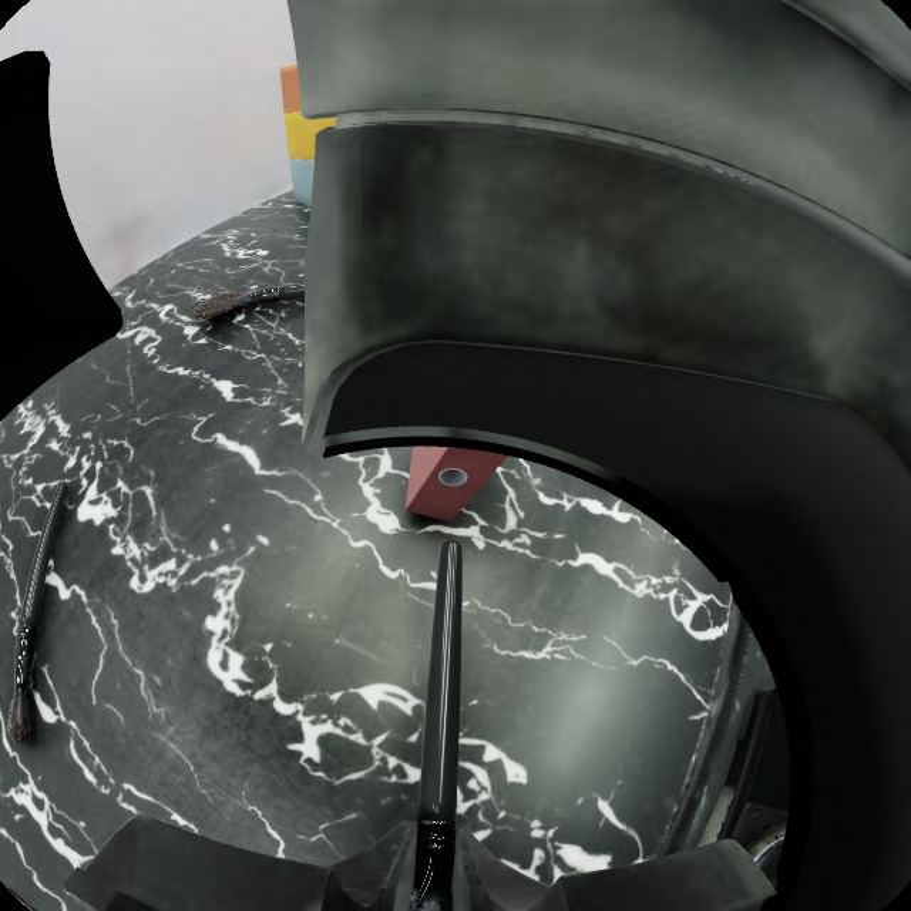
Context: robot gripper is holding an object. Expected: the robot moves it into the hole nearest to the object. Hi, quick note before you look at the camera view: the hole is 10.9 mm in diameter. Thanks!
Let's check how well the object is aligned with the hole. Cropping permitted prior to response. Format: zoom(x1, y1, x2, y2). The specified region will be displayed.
zoom(340, 430, 580, 670)
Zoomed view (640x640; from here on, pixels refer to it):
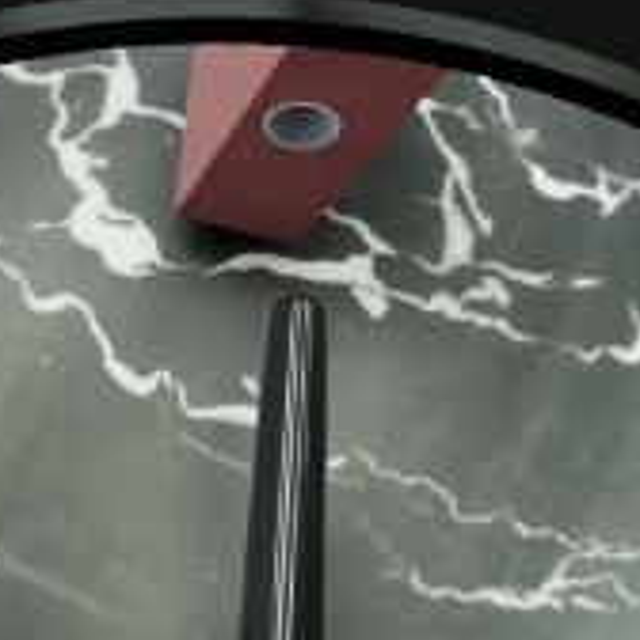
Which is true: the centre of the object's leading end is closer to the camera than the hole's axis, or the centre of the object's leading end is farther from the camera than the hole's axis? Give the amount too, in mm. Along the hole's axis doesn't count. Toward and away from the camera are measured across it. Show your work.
Leading end at (298, 294), hole at (302, 126)
Gap along the axis ≈ 28.0 mm
Pushed straight in, it lands at (304, 144)
Its miss has a component of 18.1 px farther from the camera
Scale that way ≈ 3.62 px/mm
Offset = 18.1 / 3.62 = 5.0 mm
=> Farther, 5.0 mm
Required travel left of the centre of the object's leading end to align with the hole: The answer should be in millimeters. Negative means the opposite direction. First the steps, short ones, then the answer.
Leading end at (298, 294), hole at (302, 126)
Gap along the axis ≈ 28.0 mm
Pushed straight in, it lands at (304, 144)
Its miss has a component of 3.5 px right
Scale that way ≈ 6.17 px/mm
Offset = 3.5 / 6.17 = 0.6 mm
=> 0.6
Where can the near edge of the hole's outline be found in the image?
(302, 105)
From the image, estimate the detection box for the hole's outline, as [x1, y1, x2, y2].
[267, 105, 336, 146]
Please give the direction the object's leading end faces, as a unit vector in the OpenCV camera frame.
[0.04, -0.77, 0.63]
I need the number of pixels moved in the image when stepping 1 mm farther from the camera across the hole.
3.7
